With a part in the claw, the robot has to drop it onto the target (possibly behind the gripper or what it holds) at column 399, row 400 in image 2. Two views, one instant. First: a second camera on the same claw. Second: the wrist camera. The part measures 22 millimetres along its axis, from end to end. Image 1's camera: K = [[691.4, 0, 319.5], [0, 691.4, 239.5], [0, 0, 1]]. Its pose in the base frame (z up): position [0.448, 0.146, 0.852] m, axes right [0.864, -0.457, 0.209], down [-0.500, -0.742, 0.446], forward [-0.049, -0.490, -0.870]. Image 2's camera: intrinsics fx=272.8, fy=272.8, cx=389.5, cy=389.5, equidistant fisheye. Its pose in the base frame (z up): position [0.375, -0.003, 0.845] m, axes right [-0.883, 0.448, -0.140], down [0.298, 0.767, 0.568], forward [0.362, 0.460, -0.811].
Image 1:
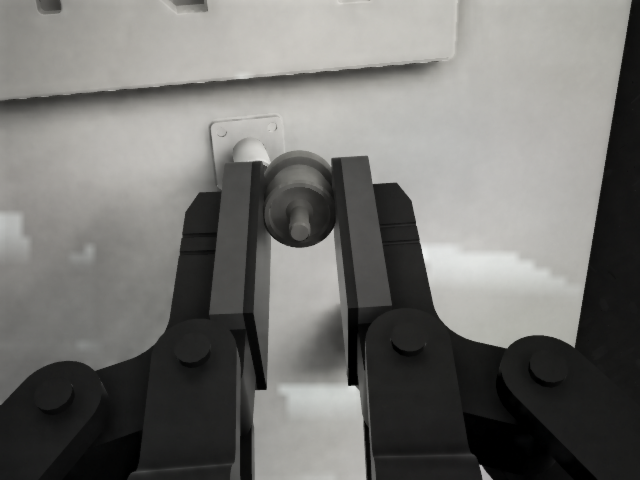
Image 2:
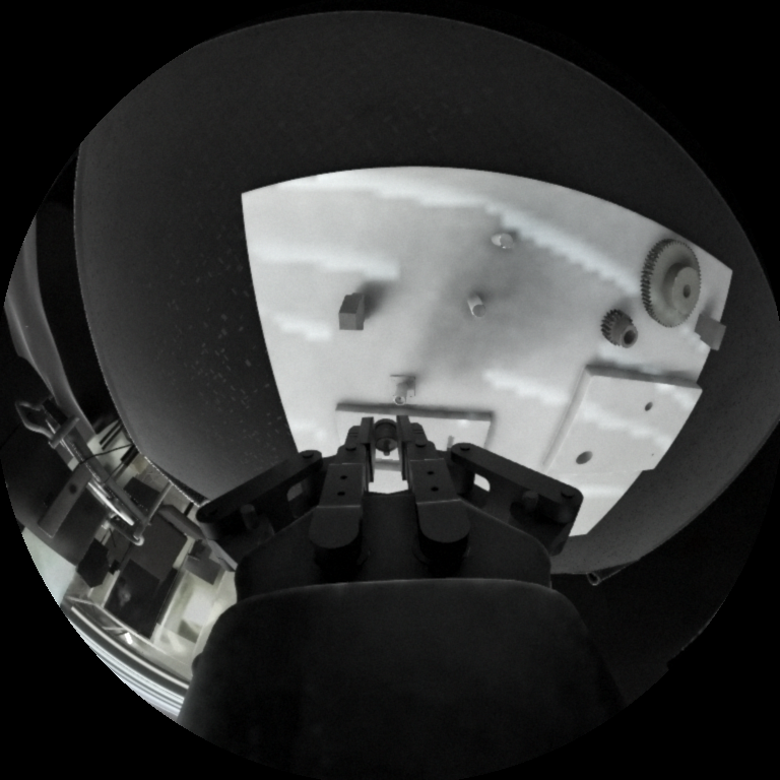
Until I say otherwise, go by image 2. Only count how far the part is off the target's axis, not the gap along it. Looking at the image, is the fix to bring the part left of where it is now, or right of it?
The fix is to bring it right.

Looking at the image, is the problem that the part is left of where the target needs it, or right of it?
It's left of it.

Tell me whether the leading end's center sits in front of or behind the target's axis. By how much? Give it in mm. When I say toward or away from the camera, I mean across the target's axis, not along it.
6 mm behind

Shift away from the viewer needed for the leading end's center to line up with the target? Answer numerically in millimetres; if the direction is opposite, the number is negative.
-6

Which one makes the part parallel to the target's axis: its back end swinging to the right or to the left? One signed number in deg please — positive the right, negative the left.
-10
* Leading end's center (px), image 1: (299, 184)
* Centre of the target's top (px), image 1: (257, 176)
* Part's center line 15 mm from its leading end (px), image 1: (299, 215)
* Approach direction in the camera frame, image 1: [-0.21, -0.45, 0.87]
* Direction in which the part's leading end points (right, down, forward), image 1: [-0.03, -0.45, 0.89]
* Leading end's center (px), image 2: (385, 426)
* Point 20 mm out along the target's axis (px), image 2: (395, 420)
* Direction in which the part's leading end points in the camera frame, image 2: [-0.04, -0.58, 0.81]
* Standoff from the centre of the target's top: 20 mm
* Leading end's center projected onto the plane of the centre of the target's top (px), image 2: (390, 406)
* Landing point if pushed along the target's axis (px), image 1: (283, 151)
